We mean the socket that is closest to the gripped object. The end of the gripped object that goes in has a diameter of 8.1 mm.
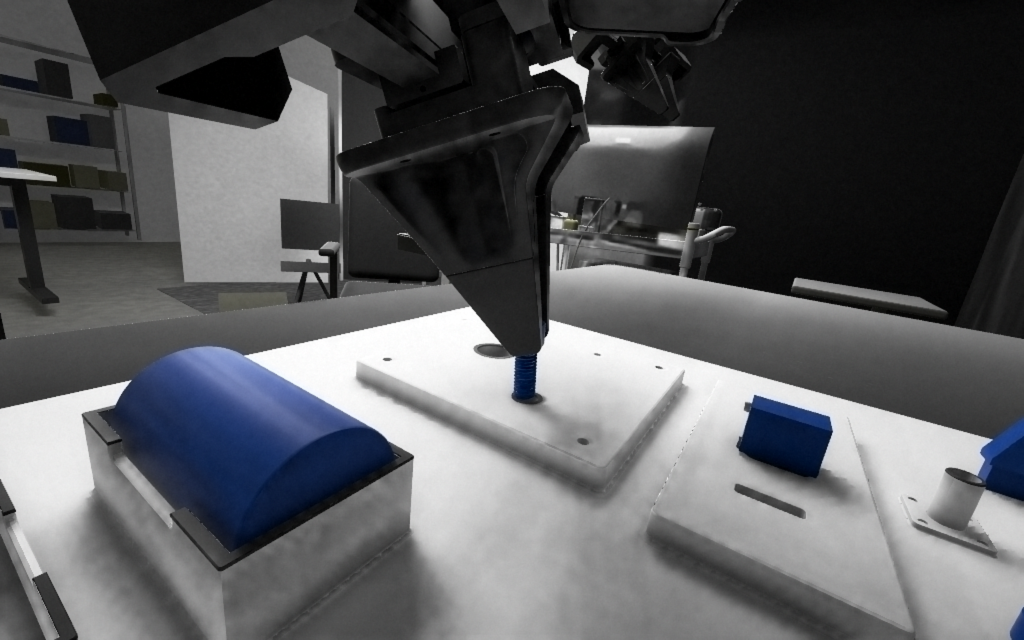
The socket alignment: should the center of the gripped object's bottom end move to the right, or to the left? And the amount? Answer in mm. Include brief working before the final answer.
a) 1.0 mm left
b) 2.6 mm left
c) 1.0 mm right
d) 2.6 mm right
Lower end at (524, 395), socket at (526, 396)
Gap along the axis ≈ 0.9 mm
Pushed straight in, it lands at (523, 397)
Its miss has a component of 2.8 px to the left
Scale that way ≈ 2.69 px/mm
Offset = 2.8 / 2.69 = 1.0 mm
So: c
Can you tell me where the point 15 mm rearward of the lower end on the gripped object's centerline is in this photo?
(525, 357)
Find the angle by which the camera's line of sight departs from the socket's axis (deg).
65°
